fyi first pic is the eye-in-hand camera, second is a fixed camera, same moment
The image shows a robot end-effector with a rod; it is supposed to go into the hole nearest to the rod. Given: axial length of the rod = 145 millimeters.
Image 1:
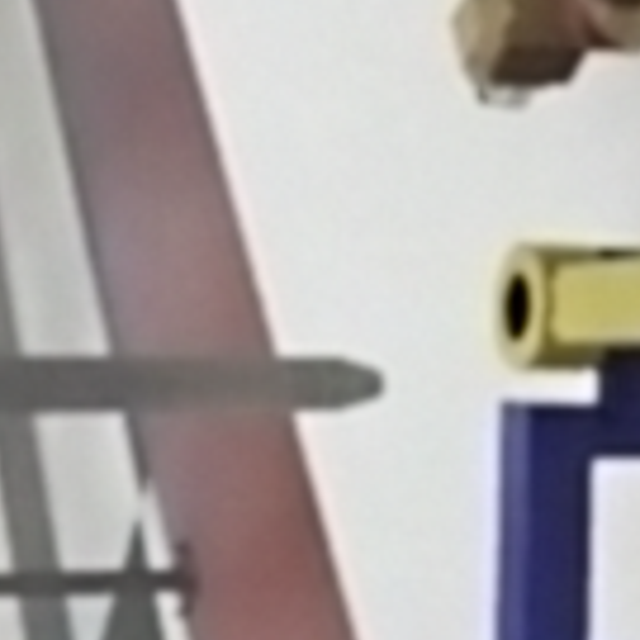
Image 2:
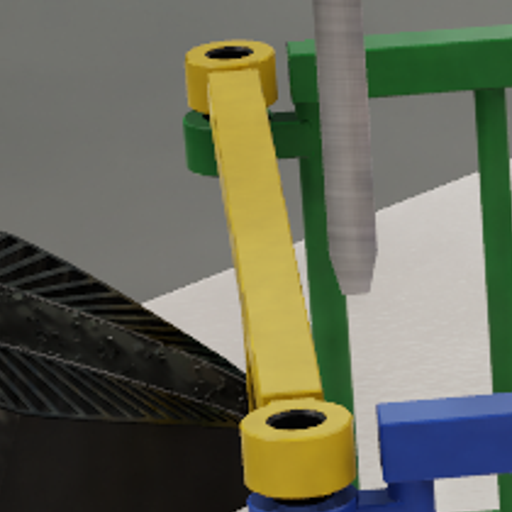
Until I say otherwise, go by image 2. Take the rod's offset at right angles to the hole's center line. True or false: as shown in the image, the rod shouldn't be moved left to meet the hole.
False

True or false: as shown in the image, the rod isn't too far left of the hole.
True

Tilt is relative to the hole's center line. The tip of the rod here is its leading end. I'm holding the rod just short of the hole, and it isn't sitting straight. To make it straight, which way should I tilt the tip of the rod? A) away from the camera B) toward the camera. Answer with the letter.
A

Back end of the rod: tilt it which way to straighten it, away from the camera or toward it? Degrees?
Toward the camera, 12°
